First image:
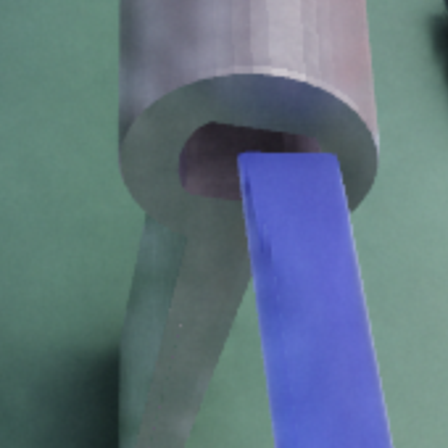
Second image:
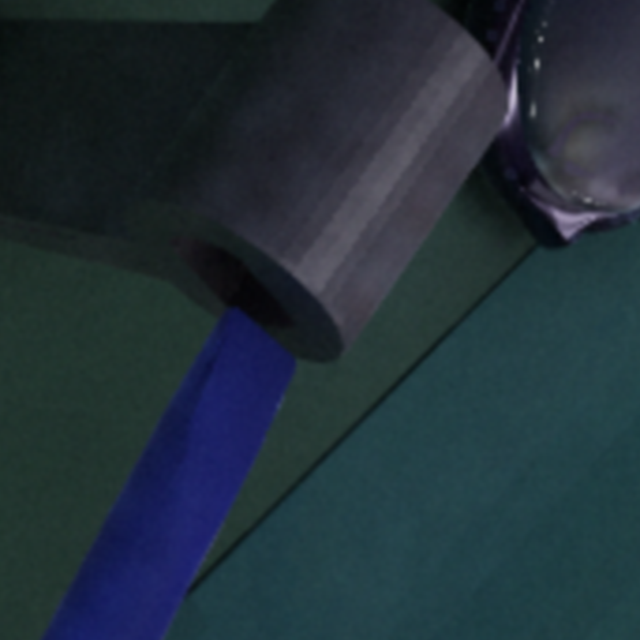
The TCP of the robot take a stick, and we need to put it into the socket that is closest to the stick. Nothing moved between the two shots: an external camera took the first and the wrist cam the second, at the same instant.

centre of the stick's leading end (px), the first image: (287, 155)
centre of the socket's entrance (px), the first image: (250, 166)
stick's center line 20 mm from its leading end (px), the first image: (314, 327)
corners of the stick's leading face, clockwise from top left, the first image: (237, 149), (337, 150), (336, 161), (236, 160)
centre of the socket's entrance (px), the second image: (231, 282)
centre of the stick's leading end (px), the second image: (264, 332)
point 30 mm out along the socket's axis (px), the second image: (27, 571)
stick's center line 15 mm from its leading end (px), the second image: (182, 486)
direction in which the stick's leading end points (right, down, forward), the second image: [0.48, -0.82, 0.31]
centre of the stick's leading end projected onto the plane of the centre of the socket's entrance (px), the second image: (283, 305)
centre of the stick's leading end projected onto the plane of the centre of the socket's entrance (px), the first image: (285, 129)

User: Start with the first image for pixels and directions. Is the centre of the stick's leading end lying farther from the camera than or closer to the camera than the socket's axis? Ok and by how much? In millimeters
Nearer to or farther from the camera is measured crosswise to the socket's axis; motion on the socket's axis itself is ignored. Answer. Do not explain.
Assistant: 4.4 mm closer

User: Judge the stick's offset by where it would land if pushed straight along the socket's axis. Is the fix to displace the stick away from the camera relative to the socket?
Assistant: Yes

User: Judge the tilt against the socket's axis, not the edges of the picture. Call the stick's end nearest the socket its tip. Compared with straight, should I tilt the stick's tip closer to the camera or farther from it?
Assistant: Closer to the camera.

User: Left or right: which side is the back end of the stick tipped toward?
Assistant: Right

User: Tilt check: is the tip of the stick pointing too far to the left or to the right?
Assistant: left
